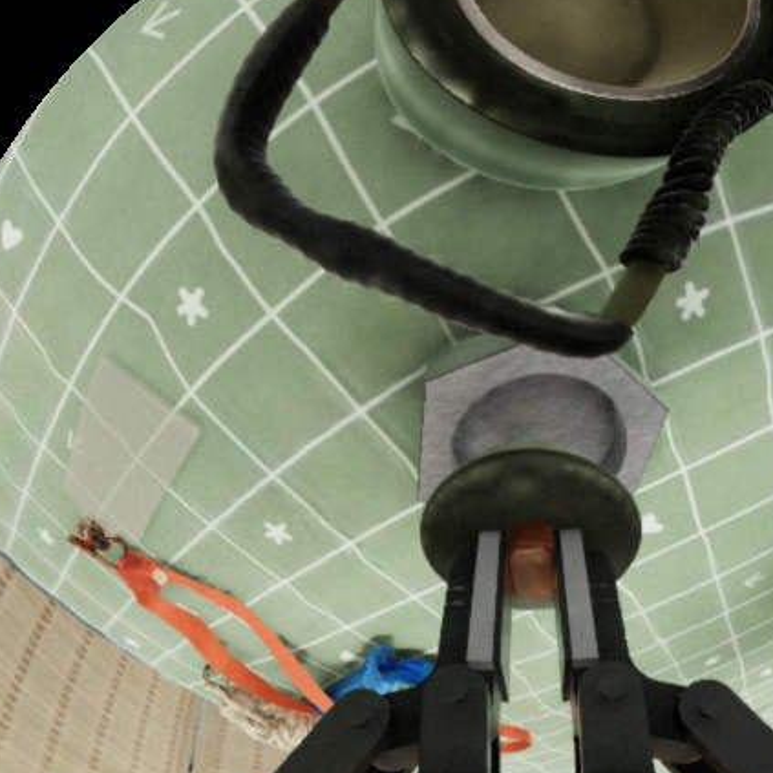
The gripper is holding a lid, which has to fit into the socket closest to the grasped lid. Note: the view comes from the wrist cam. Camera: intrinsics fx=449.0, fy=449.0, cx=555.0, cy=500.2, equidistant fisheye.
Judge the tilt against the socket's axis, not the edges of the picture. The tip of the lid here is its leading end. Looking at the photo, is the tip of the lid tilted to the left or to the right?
To the right.
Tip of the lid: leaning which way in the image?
Right
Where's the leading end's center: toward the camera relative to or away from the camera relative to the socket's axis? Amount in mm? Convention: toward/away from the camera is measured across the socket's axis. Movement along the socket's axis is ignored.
1.8 mm toward
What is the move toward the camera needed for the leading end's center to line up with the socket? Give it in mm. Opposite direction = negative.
-1.8
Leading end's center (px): (530, 510)
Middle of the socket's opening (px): (540, 455)
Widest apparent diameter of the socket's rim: 180 px
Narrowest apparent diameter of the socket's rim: 145 px
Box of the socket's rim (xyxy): [449, 373, 627, 521]
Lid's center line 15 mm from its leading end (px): (531, 550)
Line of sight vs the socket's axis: 36°
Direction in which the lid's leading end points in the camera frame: [-0.05, -0.67, 0.75]
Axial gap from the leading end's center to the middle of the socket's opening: 27.0 mm
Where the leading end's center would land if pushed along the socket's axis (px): (519, 456)
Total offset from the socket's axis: 7.0 mm
